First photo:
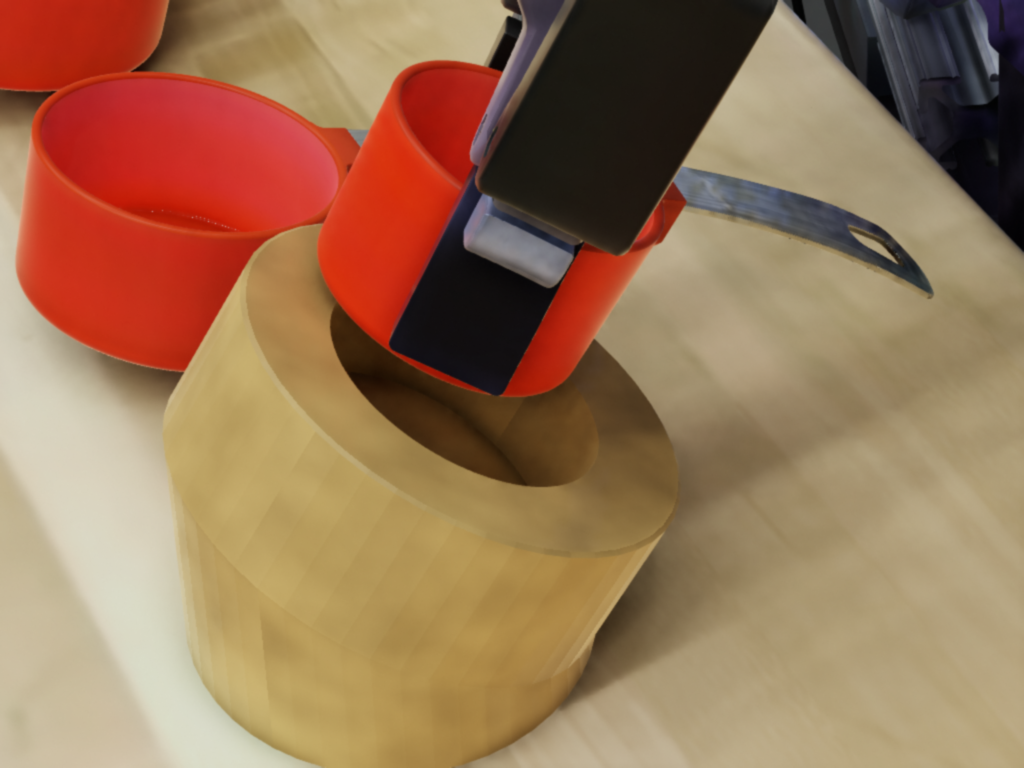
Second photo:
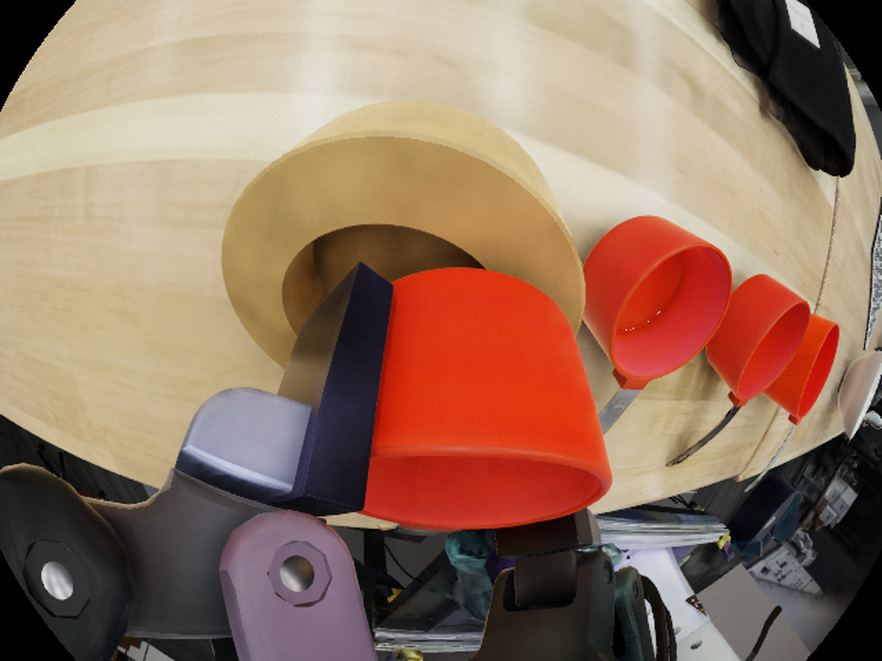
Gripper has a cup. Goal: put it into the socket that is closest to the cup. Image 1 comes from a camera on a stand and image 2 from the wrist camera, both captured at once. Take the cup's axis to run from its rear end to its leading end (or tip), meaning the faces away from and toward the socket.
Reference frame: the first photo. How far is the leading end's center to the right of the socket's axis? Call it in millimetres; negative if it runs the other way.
-10.4

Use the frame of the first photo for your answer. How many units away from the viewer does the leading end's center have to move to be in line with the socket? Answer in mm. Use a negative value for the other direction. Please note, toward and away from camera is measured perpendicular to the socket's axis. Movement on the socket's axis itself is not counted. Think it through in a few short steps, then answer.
The first photo: leading end at [440, 310], socket at [465, 382]
The second photo: leading end at [460, 350], socket at [390, 325]
Let g be the gap along the axis, d the offset away from the first photo's camera, and s the offset to the right in the first photo
s ≈ -10.4 mm
In the first photo it looks 8.4 mm out along the axis: 0.87 g + 0.49 d = 8.4
In the second photo it looks 16.7 mm across the axis (right is positive): 0.78 d - 0.63 s = 16.7
Solving: g = 2.3 mm, d = 13.0 mm
Answer: -13.0

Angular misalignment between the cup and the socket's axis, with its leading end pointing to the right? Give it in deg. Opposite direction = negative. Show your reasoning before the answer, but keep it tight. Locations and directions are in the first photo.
Leading end at [440, 310]
10 mm back along its center line: [465, 267]
If it were straight, that would be at [466, 267]
The difference has a component of 1.3 px to the left
At about 5.71 px/mm, that's 1.3 / 5.71 = 0.2 mm
Its rear end leans asin(0.2 / 10) = 1° that way, so its leading end points to the right
Answer: 1

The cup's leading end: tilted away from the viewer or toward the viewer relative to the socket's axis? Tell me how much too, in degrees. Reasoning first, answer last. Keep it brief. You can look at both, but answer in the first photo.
If it were straight, the cup would be seen about 61° from end-on
It's seen about 62° from end-on
Its rear end leans 62 - 61 = 1° away from the viewer, so its leading end points toward the viewer
Answer: 1° toward
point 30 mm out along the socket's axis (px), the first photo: [547, 251]
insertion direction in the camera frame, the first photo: [-0.47, 0.74, 0.48]
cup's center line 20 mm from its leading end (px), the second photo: [458, 429]
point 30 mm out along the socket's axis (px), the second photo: [362, 449]
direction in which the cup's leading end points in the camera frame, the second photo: [0.05, -0.74, 0.67]
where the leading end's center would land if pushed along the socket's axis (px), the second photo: [460, 342]
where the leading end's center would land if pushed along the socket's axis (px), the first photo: [434, 320]
